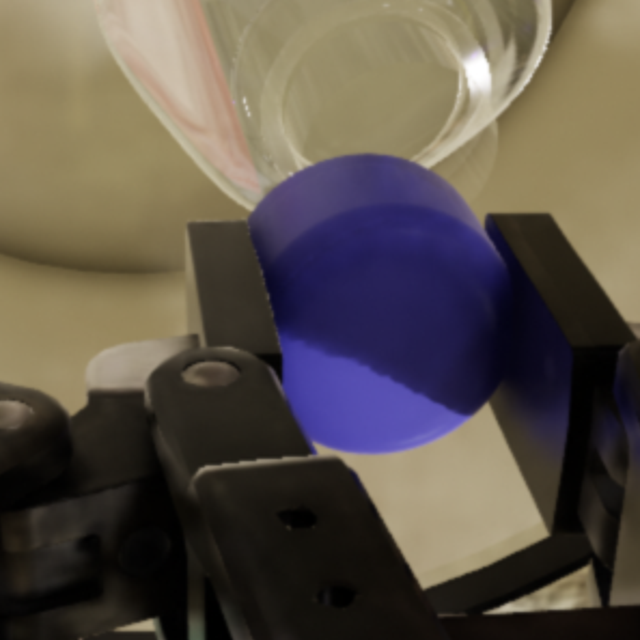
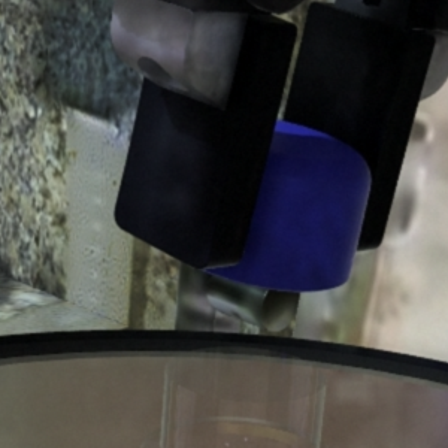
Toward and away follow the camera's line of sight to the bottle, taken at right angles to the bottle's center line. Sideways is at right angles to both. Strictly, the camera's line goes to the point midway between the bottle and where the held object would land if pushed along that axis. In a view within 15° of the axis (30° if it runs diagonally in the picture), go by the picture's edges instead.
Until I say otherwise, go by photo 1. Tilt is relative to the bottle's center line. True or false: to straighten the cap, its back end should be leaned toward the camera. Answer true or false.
false

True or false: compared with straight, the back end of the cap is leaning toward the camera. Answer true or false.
true

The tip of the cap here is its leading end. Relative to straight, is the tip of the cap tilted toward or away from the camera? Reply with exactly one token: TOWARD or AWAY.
AWAY

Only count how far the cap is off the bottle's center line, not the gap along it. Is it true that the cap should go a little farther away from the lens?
No

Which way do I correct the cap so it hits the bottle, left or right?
right
